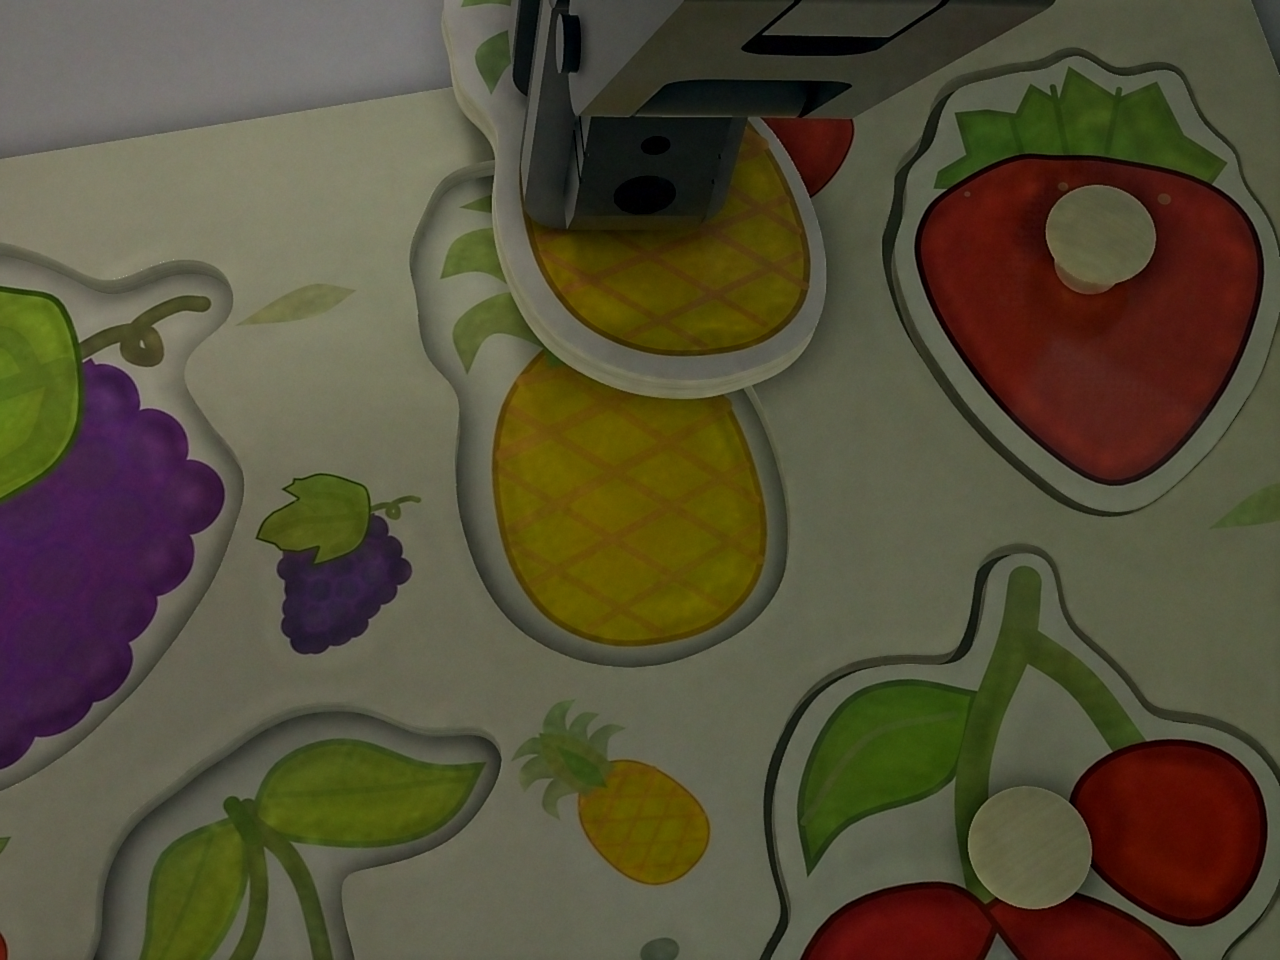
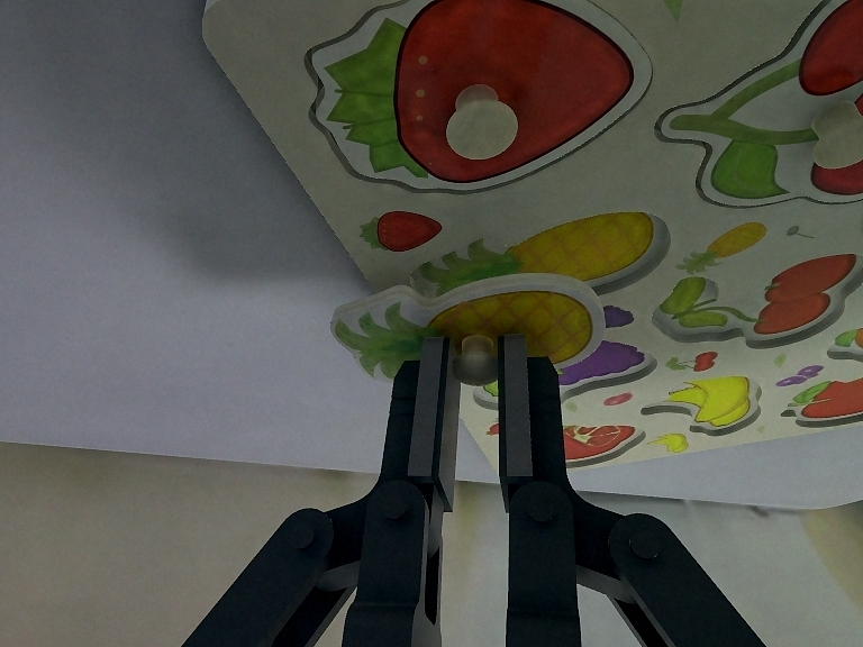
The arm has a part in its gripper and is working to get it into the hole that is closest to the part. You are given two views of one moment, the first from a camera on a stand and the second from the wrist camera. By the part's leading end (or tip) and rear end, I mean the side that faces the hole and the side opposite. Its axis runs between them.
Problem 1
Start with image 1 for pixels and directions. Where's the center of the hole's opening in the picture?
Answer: (598, 391)

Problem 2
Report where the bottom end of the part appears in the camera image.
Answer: (638, 155)

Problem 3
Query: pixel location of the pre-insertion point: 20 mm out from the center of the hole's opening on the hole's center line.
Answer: (601, 312)

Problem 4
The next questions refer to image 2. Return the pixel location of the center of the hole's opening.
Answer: (539, 272)

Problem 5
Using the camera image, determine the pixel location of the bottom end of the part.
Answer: (467, 327)

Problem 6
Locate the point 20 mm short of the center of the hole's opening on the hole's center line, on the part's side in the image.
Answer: (552, 334)

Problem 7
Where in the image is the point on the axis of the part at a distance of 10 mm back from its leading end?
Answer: (466, 359)

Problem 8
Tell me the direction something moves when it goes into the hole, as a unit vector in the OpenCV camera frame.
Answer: [-0.07, -0.85, 0.52]

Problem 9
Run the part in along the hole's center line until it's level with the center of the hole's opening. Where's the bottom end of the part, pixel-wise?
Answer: (460, 271)

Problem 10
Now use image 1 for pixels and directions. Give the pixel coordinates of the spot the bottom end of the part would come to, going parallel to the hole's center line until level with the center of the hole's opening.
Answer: (633, 232)

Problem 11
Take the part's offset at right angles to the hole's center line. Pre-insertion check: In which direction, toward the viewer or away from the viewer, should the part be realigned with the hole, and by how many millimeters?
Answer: Toward the viewer, 22.1 mm

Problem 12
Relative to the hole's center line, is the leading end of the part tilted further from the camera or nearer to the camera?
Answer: nearer

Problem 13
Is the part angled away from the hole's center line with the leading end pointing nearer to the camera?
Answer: yes

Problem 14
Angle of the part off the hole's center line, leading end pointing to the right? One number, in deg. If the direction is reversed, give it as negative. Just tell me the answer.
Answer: -7
